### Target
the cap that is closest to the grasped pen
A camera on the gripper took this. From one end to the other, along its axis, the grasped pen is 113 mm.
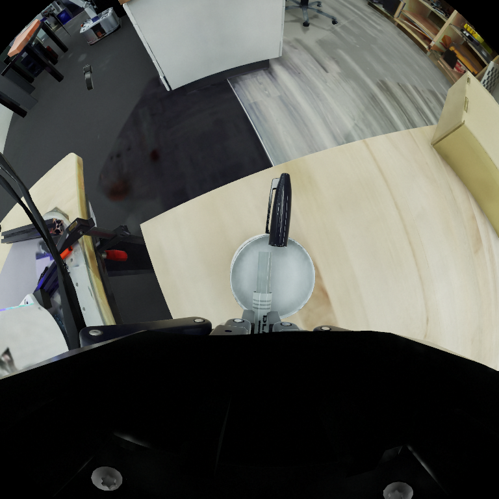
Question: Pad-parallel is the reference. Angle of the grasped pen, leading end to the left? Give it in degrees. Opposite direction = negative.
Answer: 0

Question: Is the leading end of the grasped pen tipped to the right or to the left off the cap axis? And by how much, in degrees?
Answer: 4° left

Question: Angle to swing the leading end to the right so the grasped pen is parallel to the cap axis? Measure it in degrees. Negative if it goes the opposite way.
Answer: 4

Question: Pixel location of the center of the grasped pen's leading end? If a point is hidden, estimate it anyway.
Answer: [265, 252]

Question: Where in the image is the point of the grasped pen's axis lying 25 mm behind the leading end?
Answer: [262, 289]

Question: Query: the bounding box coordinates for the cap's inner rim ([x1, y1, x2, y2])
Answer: [269, 245, 285, 247]

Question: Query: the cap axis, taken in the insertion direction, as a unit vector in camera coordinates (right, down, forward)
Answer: [0.13, -0.99, 0.04]

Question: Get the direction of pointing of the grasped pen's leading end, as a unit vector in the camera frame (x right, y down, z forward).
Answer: [0.06, -1.00, 0.06]

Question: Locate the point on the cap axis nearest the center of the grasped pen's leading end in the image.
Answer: [276, 253]

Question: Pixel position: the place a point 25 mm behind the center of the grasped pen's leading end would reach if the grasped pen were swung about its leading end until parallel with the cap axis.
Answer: [260, 289]

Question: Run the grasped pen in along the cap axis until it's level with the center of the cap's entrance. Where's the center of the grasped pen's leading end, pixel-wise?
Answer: [266, 244]

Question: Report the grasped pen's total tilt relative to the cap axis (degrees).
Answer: 4
